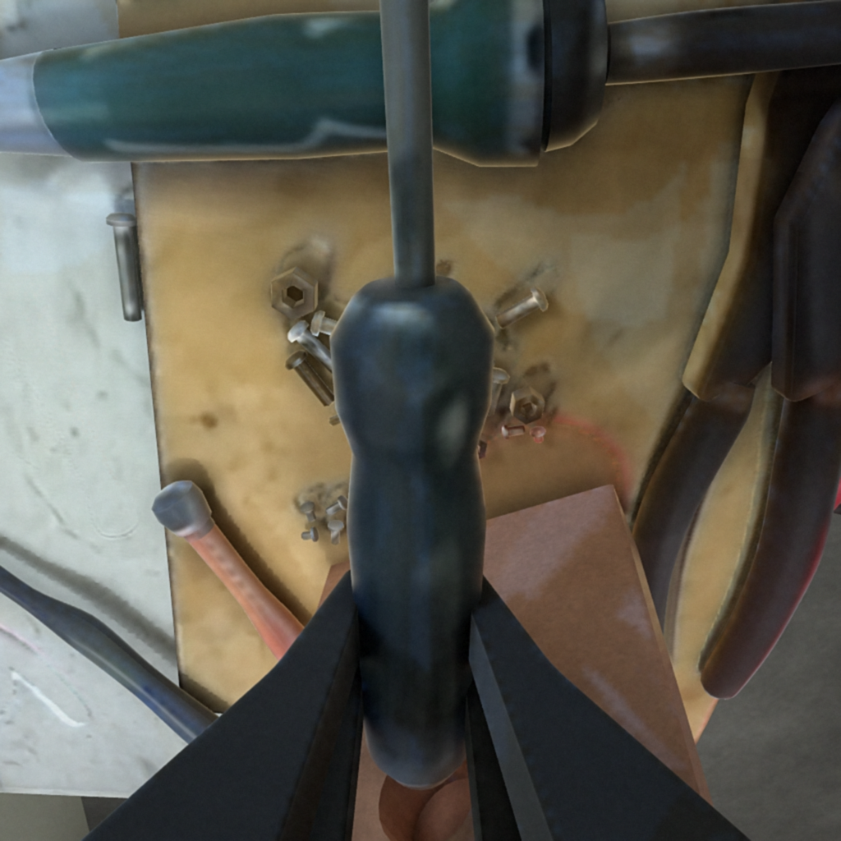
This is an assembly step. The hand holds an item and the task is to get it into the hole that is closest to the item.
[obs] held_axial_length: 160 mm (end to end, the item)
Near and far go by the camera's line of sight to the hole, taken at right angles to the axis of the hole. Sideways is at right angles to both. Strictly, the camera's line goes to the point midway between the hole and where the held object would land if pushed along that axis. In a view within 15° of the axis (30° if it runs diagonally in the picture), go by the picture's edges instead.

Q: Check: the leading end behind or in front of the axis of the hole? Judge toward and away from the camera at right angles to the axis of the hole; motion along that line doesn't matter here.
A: In front
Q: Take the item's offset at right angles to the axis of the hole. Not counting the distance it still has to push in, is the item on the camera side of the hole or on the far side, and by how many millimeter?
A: On the camera side, 2 mm.
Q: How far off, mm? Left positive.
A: -3 mm
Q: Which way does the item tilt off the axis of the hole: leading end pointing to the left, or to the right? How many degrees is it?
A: 21° left
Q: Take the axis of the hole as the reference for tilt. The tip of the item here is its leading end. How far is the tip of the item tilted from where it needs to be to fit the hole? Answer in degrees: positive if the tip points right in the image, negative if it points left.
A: -21°
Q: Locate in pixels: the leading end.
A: [421, 754]
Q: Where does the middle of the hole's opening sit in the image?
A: [427, 789]
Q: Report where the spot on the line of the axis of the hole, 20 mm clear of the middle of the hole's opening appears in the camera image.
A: [380, 726]
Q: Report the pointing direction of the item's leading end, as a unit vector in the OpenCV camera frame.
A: [0.01, 0.90, 0.44]
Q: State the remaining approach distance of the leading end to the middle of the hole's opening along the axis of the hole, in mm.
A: 10 mm
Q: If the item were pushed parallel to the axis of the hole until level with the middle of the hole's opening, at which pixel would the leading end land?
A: [444, 785]
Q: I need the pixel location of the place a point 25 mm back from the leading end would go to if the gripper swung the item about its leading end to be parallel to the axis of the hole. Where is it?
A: [357, 667]
